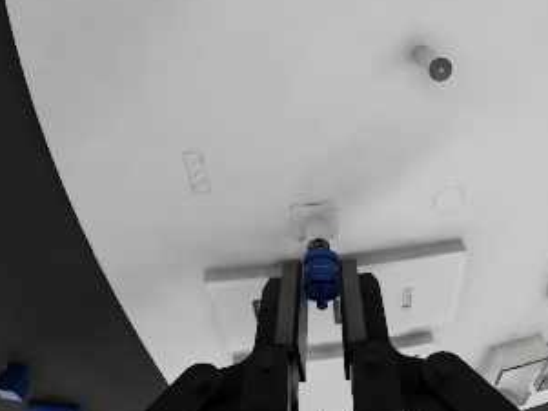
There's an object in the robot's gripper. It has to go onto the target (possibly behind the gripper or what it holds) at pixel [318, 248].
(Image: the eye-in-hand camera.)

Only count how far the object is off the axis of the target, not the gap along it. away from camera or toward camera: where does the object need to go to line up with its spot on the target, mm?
toward camera, 5 mm
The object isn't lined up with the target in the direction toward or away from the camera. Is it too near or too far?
Too far
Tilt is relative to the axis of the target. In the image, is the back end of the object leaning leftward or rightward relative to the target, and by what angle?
Leftward, 4.9°
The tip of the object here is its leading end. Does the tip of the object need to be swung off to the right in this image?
No.
